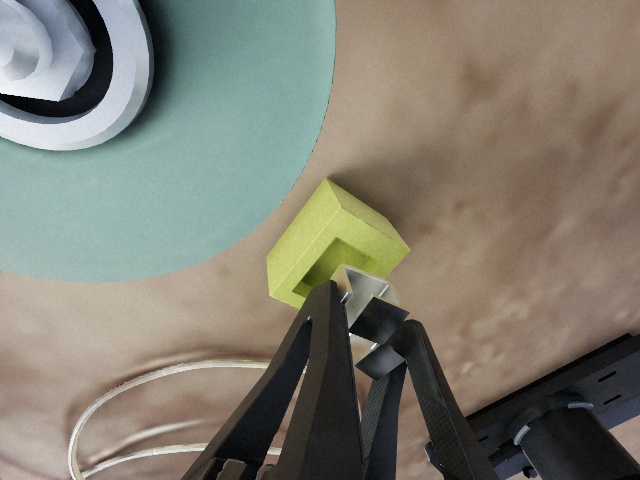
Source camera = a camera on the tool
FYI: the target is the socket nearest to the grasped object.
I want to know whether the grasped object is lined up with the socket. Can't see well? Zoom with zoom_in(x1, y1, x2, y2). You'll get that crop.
zoom_in(240, 180, 420, 360)
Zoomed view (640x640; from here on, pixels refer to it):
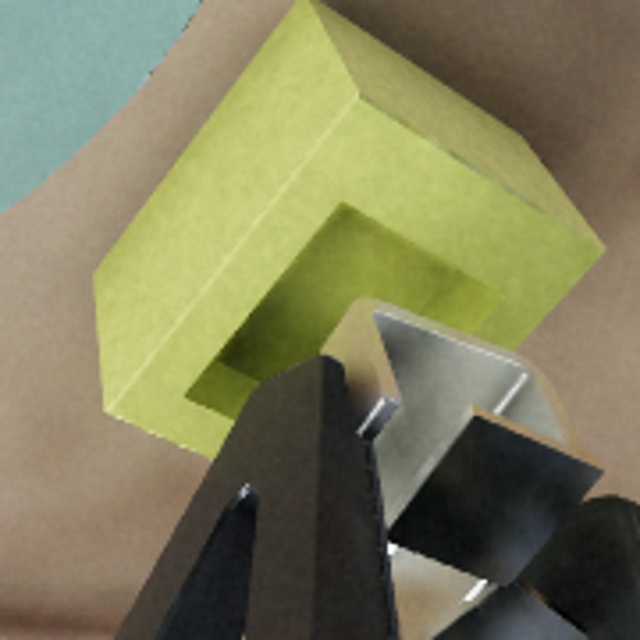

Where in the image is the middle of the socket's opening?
(344, 346)

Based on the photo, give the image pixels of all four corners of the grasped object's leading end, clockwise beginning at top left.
(354, 288), (535, 359), (388, 549), (214, 496)

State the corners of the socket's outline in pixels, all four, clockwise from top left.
(341, 200), (505, 296), (347, 473), (182, 396)

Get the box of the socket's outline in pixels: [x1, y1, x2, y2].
[182, 200, 505, 473]

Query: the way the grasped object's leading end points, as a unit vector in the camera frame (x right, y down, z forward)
[-0.14, -0.52, 0.84]

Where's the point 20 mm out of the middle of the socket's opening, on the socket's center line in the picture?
(383, 452)

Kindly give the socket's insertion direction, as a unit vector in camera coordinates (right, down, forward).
[-0.18, -0.50, 0.85]

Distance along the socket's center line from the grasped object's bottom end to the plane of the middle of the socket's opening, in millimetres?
17 mm

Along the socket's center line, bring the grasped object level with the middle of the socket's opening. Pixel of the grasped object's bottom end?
(341, 343)

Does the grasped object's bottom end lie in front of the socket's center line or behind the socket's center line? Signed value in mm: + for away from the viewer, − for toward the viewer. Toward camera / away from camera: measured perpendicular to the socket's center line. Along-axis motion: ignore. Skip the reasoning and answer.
-1

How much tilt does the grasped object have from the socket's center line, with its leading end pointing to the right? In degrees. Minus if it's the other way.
2

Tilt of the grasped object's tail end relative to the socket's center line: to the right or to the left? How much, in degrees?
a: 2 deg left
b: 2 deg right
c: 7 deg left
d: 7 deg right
a

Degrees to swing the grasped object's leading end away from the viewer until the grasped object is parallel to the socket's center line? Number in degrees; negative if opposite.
1

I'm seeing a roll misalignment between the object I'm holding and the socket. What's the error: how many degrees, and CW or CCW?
8° CCW

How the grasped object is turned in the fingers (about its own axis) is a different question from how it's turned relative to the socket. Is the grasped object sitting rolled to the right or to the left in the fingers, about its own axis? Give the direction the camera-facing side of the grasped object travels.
Left
